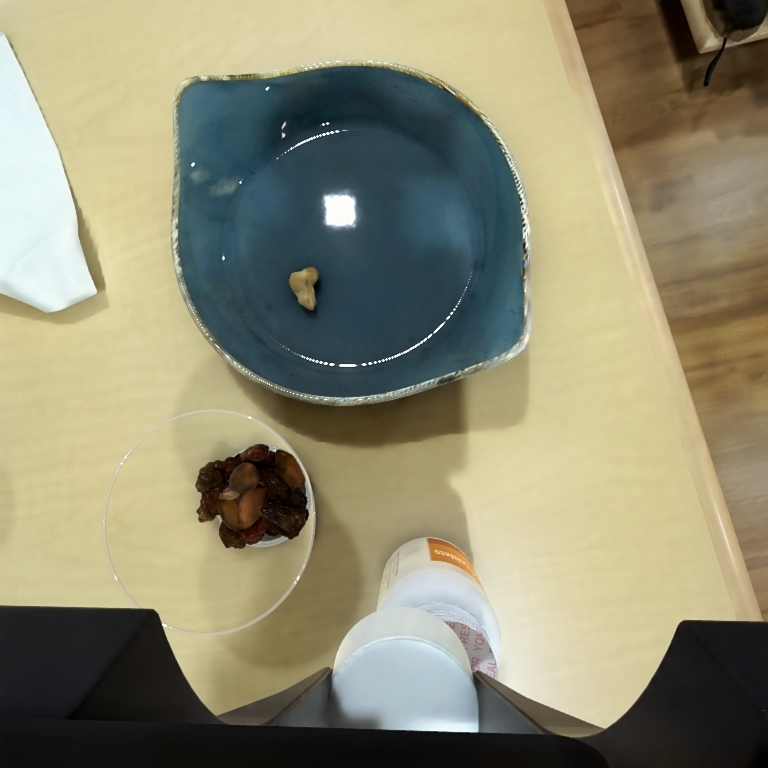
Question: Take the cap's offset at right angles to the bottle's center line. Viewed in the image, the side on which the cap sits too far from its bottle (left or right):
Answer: Left

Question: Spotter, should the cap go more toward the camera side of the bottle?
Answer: No

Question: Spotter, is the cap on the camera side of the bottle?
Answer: Yes

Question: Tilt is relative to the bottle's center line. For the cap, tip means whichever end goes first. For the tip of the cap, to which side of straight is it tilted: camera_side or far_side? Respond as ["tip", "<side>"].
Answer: ["tip", "camera_side"]

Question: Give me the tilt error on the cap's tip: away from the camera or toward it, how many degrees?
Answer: Toward the camera, 5°
